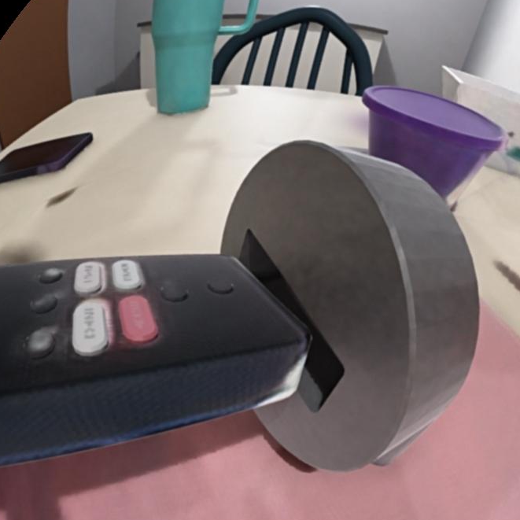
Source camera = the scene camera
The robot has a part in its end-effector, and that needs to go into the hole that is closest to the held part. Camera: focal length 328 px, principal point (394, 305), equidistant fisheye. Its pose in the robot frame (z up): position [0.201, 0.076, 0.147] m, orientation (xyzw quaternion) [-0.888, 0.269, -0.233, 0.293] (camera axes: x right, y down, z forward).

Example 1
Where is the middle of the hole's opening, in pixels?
(275, 313)
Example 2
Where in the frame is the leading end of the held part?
(262, 313)
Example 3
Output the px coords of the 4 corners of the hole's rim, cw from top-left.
(248, 223), (348, 367), (315, 419), (233, 280)
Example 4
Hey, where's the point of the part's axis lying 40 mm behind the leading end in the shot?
(85, 335)
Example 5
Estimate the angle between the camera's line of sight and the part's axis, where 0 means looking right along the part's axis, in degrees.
63°
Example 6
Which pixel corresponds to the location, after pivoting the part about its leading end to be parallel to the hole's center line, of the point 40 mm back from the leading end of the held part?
(87, 343)
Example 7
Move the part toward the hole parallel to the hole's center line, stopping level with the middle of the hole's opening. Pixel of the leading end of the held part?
(275, 311)
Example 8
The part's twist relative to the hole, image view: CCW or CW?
CCW
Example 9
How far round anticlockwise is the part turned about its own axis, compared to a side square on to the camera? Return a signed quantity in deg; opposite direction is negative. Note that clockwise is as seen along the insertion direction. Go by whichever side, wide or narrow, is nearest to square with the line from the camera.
-32
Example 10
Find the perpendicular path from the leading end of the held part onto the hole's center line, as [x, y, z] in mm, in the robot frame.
[-0.1, -0.5, -0.2]
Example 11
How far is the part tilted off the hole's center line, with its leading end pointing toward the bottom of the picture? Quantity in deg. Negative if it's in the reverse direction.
2
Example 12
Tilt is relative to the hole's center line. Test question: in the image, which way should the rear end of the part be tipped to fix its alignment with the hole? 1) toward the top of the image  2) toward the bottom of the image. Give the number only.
2
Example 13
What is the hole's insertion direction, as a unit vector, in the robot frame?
[0.95, 0.00, -0.31]
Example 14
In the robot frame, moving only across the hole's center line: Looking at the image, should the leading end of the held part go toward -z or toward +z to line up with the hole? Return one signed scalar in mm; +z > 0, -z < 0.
-0.2
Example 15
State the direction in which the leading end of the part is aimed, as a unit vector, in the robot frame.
[0.94, -0.02, -0.34]
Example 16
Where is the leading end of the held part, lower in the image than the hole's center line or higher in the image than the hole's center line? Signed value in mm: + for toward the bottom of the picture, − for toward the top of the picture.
-0.5
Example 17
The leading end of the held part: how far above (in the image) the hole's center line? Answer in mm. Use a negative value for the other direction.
0.5
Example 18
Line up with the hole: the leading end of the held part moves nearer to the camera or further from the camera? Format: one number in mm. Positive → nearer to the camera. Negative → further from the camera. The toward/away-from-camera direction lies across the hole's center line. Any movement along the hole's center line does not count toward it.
0.1
